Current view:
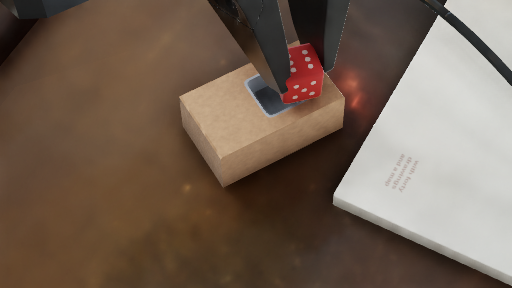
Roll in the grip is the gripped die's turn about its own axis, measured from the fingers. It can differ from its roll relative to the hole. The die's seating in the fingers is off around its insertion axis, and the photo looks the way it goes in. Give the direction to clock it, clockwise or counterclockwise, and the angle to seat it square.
counterclockwise, 17°

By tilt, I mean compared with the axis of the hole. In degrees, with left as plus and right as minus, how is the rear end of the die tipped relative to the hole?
-3°

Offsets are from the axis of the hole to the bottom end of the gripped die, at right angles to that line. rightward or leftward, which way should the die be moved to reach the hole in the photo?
leftward

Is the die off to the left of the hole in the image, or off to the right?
It's off to the right.

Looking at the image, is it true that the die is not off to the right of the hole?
No

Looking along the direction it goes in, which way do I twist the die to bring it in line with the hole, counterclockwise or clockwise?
Twist it 13° counterclockwise.

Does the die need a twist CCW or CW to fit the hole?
It needs a 13° twist CCW.
